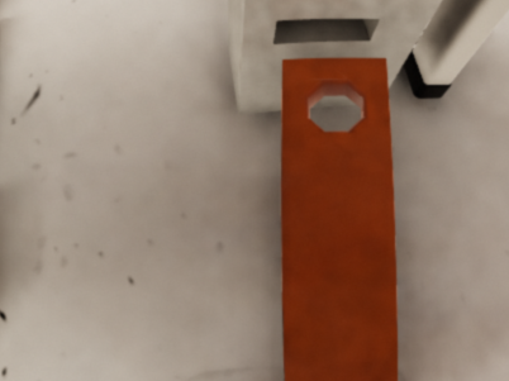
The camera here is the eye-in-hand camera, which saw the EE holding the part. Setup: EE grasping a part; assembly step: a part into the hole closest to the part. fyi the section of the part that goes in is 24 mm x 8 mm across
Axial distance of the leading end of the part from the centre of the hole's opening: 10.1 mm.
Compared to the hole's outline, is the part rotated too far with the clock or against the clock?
against

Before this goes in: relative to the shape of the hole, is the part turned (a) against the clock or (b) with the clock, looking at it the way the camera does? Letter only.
a

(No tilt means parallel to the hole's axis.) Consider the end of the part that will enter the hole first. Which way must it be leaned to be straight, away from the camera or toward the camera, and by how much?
Away from the camera, 2.6°

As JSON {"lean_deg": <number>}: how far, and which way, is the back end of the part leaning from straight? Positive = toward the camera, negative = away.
{"lean_deg": -2.6}

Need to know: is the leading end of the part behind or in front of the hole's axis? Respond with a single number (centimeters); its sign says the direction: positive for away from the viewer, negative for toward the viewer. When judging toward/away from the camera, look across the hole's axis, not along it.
0.17

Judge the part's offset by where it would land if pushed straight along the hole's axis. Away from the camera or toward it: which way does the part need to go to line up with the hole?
toward

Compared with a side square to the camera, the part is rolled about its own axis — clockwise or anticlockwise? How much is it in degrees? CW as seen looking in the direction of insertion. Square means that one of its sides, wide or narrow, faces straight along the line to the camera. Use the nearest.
clockwise, 0.9°

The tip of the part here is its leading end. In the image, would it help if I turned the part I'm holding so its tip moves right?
No

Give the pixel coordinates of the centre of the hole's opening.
x=326, y=30

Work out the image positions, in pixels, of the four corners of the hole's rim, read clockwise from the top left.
x=276, y=20, x=380, y=19, x=369, y=41, x=273, y=44

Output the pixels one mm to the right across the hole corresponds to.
4.1

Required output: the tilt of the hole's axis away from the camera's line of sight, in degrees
51.4°

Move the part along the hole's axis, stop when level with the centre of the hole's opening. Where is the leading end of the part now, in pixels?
x=326, y=34

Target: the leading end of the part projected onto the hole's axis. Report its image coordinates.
x=334, y=61
